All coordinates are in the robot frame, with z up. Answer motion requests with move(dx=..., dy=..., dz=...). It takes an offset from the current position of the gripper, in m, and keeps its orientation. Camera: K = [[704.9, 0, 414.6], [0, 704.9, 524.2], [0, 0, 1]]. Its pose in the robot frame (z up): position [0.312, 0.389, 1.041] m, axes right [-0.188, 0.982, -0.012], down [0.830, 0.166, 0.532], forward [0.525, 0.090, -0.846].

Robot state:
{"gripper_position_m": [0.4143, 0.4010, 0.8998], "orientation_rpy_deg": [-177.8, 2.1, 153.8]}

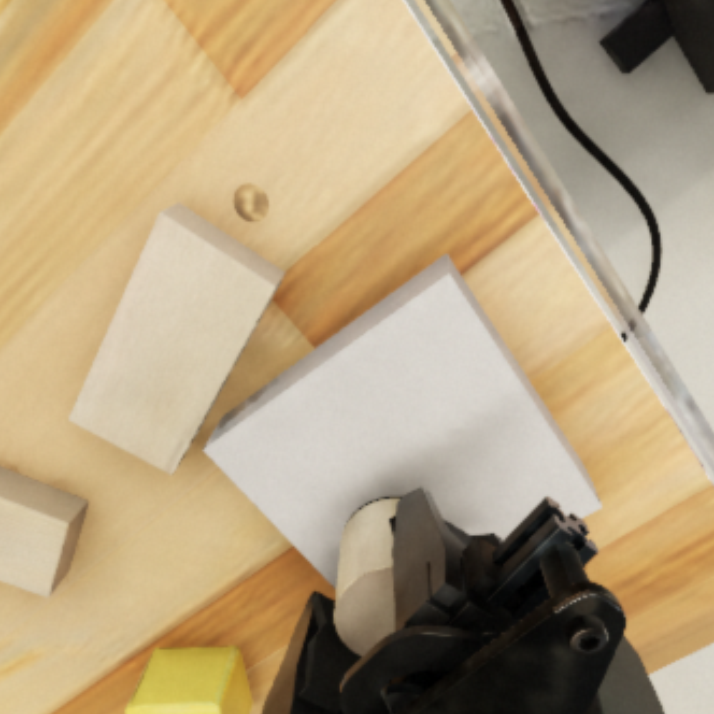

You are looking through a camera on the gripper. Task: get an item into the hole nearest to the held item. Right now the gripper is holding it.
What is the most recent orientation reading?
[-177.8, 2.1, 153.8]

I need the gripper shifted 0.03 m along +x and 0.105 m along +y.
move(dx=0.0300, dy=0.1050, dz=0.0000)
